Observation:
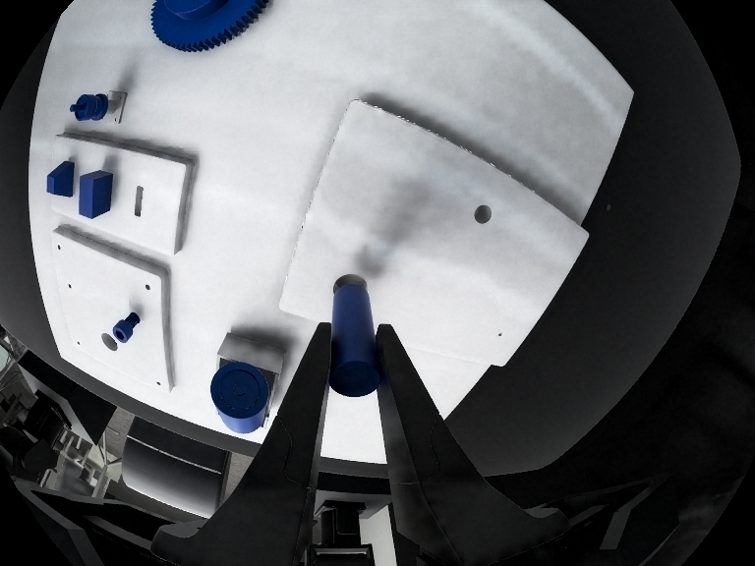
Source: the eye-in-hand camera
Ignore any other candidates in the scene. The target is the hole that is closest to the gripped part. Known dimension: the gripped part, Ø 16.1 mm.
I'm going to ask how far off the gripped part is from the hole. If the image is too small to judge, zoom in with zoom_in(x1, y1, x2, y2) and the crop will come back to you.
zoom_in(300, 260, 470, 430)
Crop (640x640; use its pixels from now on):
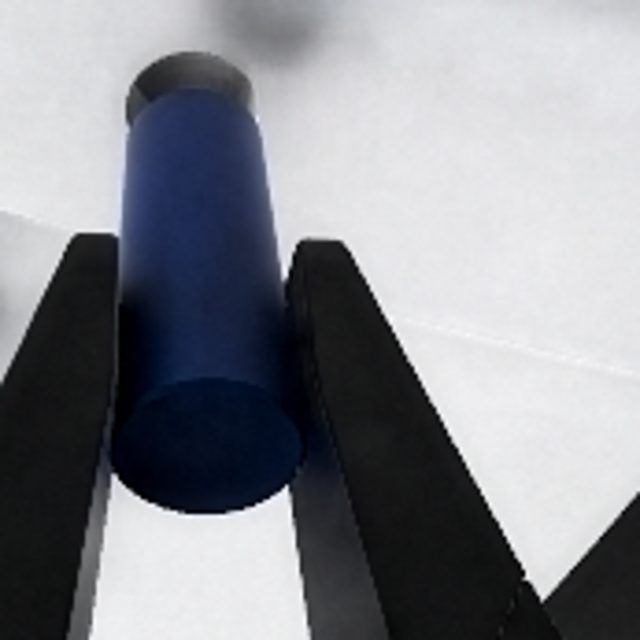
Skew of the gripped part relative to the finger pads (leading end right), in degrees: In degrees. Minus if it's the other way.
1
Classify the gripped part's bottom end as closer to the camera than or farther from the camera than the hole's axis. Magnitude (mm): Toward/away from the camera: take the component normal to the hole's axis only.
Closer, 2.1 mm
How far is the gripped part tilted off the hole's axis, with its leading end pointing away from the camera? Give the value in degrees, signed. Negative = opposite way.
1
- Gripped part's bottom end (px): (194, 148)
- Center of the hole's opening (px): (191, 111)
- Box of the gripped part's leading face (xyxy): [126, 87, 262, 205]
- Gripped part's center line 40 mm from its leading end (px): (204, 380)
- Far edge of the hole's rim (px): (194, 166)
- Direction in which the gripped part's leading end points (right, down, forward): [-0.10, -0.45, 0.89]
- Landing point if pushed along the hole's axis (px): (192, 96)
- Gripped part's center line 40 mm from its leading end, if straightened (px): (205, 387)
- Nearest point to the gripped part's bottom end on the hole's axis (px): (193, 163)
